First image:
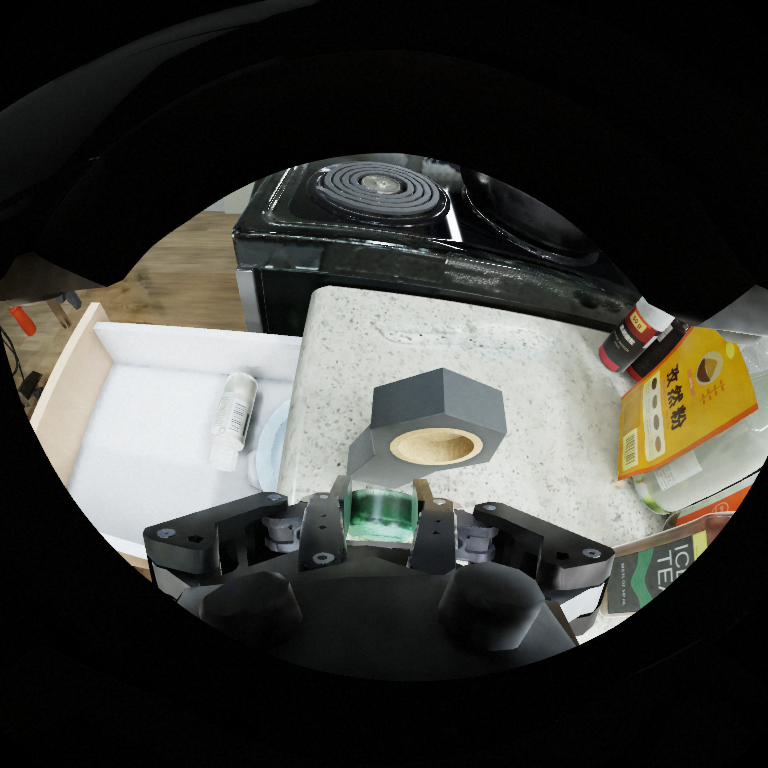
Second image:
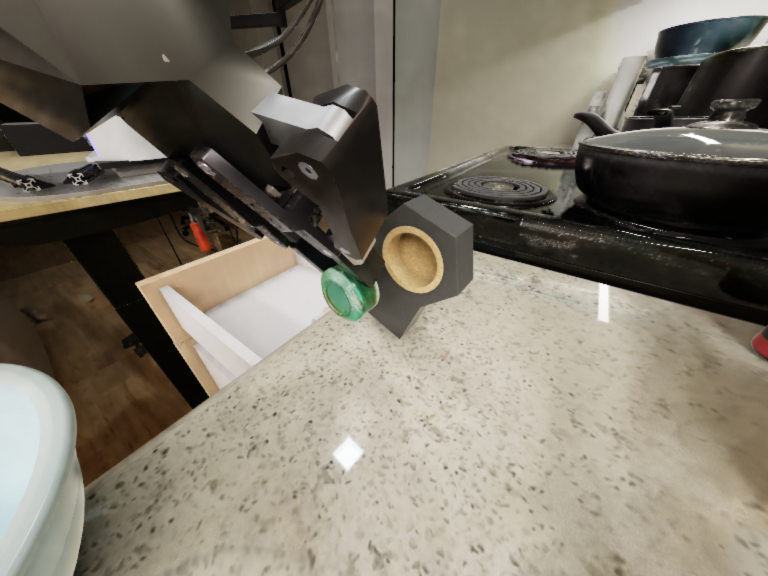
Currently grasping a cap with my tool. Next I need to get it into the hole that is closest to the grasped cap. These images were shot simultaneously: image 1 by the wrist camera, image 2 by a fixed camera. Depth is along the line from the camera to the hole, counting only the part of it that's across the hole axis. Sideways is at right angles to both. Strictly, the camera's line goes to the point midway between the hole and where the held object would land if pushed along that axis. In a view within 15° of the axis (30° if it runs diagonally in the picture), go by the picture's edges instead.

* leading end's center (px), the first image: (382, 499)
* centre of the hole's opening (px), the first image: (436, 448)
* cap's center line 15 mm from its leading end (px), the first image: (380, 525)
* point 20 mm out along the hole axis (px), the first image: (436, 483)
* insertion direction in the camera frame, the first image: [0.06, -0.83, 0.55]
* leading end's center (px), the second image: (359, 284)
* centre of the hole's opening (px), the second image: (410, 261)
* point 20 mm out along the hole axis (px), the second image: (393, 273)
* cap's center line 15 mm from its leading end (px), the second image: (344, 293)
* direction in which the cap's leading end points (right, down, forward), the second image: [0.63, -0.45, 0.64]
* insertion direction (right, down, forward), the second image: [0.61, -0.46, 0.64]
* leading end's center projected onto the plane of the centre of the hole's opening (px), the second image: (382, 269)
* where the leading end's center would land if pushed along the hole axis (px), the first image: (385, 454)
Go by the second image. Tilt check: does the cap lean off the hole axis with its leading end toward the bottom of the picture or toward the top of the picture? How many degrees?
down, 1°
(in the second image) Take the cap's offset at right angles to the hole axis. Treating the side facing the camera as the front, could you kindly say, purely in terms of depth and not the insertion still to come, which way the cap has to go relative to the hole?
Toward the front
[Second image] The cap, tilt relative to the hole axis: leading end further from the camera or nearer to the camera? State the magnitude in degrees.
nearer, 1°
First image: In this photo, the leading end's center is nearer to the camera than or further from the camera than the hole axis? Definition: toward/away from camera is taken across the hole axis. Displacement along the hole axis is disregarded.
further
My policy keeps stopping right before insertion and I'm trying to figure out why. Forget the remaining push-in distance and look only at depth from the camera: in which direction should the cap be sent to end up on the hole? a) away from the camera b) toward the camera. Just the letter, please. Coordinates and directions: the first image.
b
